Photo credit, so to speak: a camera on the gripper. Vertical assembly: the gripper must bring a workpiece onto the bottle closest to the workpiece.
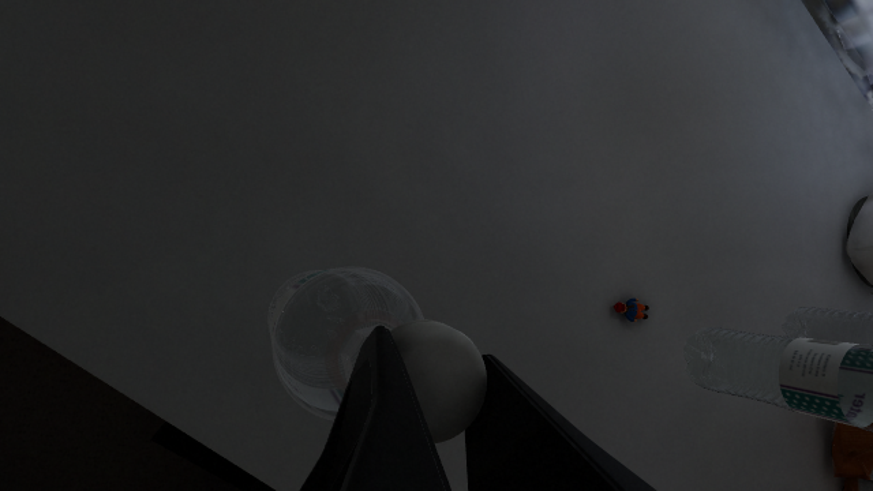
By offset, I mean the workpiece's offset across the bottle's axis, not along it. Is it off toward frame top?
Yes

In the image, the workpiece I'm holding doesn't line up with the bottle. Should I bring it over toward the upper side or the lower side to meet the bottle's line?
lower

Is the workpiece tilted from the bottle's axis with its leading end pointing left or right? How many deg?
Right, 2 degrees

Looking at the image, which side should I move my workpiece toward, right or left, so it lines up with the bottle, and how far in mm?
Left, 1.9 mm

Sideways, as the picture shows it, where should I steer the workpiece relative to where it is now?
Further left
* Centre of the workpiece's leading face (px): x=420, y=374
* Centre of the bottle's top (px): x=381, y=362
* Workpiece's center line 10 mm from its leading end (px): x=433, y=383
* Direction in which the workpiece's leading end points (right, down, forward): [-0.34, 0.05, 0.94]
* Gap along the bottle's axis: 33.1 mm
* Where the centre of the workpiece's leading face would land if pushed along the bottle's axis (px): x=386, y=353
